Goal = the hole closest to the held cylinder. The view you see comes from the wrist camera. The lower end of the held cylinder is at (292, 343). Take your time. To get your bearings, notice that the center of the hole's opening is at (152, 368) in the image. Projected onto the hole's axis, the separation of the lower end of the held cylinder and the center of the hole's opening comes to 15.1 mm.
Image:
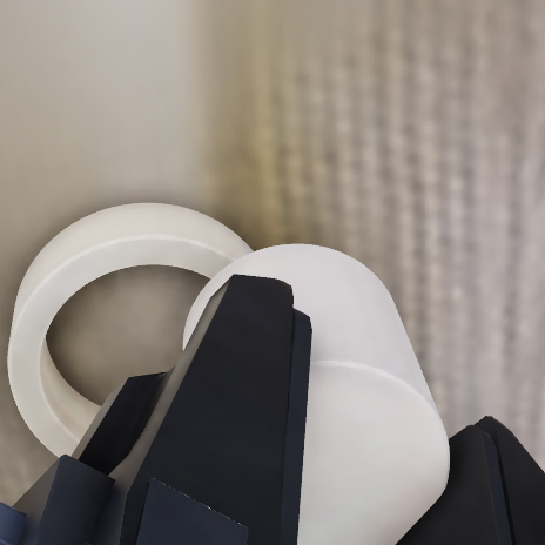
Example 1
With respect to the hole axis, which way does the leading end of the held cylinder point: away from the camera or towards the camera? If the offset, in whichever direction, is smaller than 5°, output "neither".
neither
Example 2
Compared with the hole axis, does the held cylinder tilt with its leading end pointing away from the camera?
no
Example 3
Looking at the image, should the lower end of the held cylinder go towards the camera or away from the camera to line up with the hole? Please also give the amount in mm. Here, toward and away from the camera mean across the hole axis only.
away, 6.7 mm
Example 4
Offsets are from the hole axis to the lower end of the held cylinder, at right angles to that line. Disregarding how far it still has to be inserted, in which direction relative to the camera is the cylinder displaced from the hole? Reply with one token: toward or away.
toward
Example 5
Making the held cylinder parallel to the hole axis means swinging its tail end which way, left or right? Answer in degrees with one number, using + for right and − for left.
4
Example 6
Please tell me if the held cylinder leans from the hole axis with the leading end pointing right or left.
right
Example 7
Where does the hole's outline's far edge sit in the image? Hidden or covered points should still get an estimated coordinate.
(177, 459)
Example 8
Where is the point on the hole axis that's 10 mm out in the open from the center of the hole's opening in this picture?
(156, 401)
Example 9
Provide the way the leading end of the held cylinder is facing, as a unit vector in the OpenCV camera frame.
[-0.10, -0.48, 0.87]
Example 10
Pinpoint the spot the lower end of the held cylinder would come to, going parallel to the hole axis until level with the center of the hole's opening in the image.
(275, 298)
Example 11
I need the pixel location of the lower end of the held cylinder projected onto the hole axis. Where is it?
(158, 419)
